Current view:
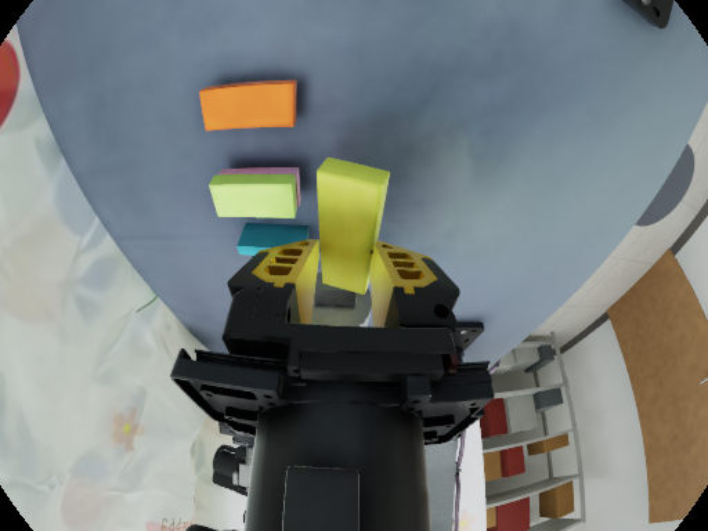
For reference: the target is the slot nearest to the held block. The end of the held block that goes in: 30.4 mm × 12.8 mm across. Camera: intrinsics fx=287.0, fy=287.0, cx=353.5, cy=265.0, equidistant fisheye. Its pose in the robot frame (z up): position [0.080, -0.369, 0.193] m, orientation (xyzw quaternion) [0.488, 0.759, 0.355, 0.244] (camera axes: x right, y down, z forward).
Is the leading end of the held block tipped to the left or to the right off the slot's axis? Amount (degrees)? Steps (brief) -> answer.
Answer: Leading end at (346, 282)
50 mm back along its center line: (349, 234)
If it were straight, that would be at (350, 230)
The difference has a component of 1.1 px to the left
At about 1.83 px/mm, that's 1.1 / 1.83 = 0.6 mm
Its back end leans asin(0.6 / 50) = 1° that way, so its leading end points to the right
=> right, 1°
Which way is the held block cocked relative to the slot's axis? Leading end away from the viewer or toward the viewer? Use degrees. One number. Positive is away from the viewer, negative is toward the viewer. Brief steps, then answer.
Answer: If it were straight, the held block would be seen about 35° from end-on
It's seen about 31° from end-on
Its back end leans 35 - 31 = 4° toward the viewer, so its leading end points away from the viewer
=> 4
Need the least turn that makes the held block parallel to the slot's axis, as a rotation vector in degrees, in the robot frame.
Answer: [1, -4, -1]
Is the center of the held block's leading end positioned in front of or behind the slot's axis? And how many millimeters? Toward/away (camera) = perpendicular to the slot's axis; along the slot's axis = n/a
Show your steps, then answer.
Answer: Leading end at (346, 282), slot at (334, 299)
Gap along the axis ≈ 21.7 mm
Pushed straight in, it lands at (344, 299)
Its miss has a component of 0.4 px away from the viewer
Scale that way ≈ 1.13 px/mm
Offset = 0.4 / 1.13 = 0.4 mm
=> behind, 0.4 mm
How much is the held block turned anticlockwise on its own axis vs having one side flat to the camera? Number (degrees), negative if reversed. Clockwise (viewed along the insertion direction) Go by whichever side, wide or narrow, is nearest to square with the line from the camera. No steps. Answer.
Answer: -16
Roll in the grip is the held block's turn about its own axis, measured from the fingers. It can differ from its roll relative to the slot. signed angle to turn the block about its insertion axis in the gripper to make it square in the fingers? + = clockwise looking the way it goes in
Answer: -17°
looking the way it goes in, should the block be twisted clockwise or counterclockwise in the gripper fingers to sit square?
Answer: counterclockwise
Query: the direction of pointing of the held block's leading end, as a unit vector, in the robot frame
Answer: [0.93, 0.35, -0.07]
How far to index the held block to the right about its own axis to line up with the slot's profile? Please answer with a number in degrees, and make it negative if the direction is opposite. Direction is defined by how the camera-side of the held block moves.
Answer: 16
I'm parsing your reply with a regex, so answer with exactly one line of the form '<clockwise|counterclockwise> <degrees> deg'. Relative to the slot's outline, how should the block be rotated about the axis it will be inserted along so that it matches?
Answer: counterclockwise 16 deg
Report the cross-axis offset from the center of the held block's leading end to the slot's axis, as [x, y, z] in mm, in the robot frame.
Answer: [2.7, -7.5, 0.4]
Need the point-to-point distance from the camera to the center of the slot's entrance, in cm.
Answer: 21.5 cm
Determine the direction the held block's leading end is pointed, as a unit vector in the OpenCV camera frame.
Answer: [-0.06, 0.57, 0.82]
